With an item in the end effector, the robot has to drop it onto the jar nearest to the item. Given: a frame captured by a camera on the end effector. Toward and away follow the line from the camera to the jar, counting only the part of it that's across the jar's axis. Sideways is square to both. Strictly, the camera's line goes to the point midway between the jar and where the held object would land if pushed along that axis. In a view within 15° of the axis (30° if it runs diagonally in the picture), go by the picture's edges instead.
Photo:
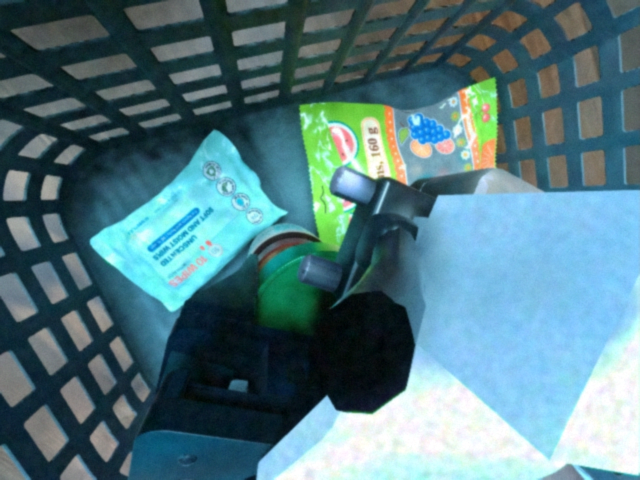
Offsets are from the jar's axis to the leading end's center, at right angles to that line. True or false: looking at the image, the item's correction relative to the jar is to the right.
False
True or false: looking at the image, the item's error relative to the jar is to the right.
True
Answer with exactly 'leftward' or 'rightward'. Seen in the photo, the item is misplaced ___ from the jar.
rightward
